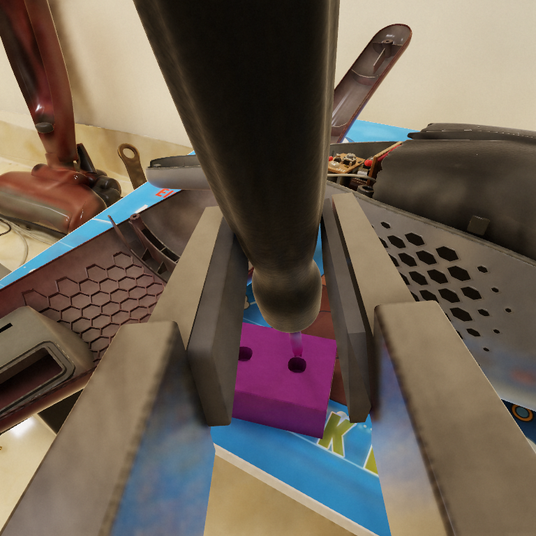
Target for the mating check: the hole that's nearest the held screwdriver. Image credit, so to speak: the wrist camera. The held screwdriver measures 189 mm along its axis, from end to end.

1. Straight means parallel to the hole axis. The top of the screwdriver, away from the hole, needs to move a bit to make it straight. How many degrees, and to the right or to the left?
3° to the right
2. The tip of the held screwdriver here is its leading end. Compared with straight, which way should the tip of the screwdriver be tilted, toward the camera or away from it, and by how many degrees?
Toward the camera, 25°
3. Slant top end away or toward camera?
away
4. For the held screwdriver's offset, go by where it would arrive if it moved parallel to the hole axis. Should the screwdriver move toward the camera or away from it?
toward
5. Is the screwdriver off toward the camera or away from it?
away
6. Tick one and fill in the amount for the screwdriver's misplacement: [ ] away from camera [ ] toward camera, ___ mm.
Away from camera, 2 mm
